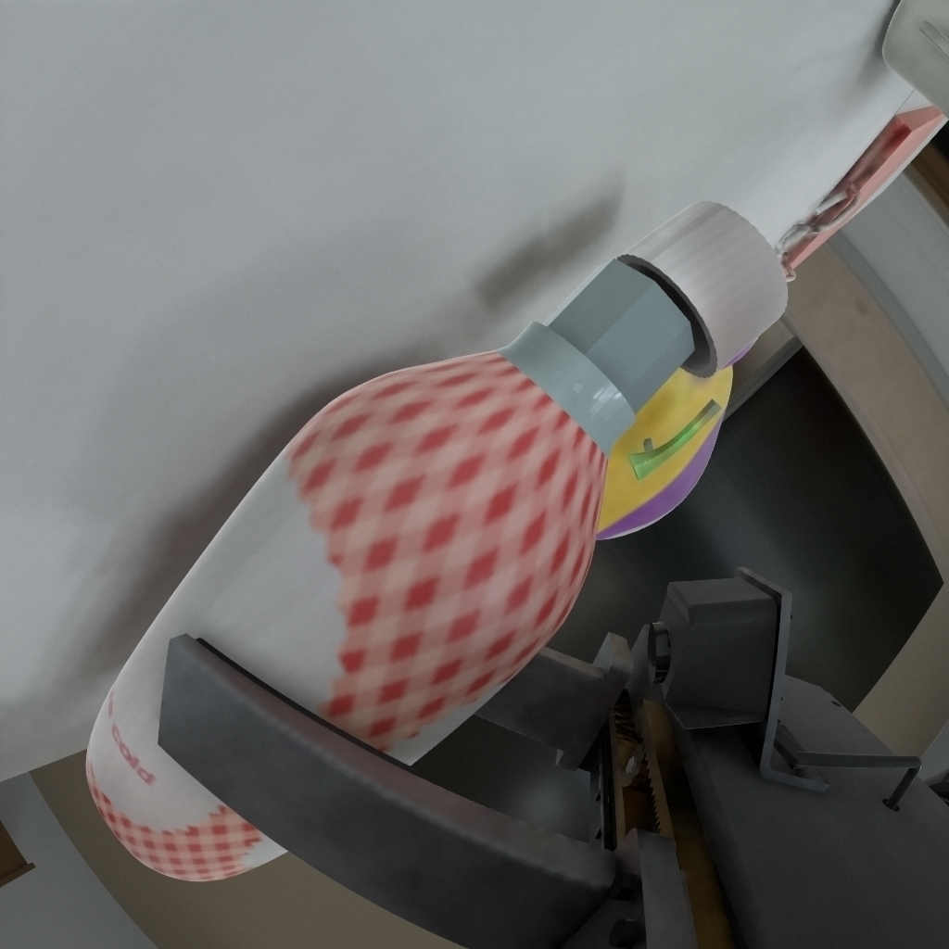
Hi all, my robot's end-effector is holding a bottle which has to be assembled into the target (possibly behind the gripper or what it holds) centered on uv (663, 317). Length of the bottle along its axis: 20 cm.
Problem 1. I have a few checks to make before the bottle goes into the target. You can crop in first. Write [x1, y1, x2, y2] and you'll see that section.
[210, 150, 770, 710]
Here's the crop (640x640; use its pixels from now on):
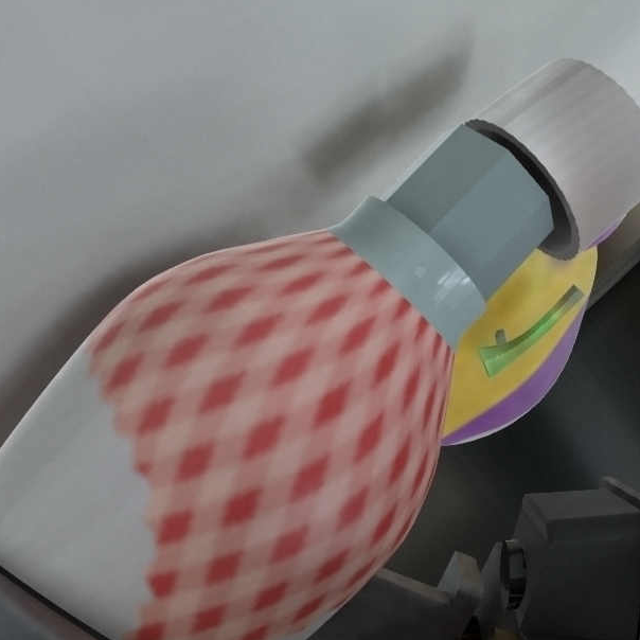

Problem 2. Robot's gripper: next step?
Swing the bottle's back end 8° up in the image, pivoting on its leading end. Shift the bottle 3.9 mm down in the image and 2.6 mm away from the camera. Then slide it straight in.
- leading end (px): [498, 178]
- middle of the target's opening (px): [518, 191]
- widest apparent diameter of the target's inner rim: 150 px
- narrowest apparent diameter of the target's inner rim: 55 px
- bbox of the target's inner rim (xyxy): [468, 127, 572, 251]
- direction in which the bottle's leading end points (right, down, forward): [0.69, -0.71, -0.14]
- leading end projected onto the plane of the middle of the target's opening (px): [509, 170]
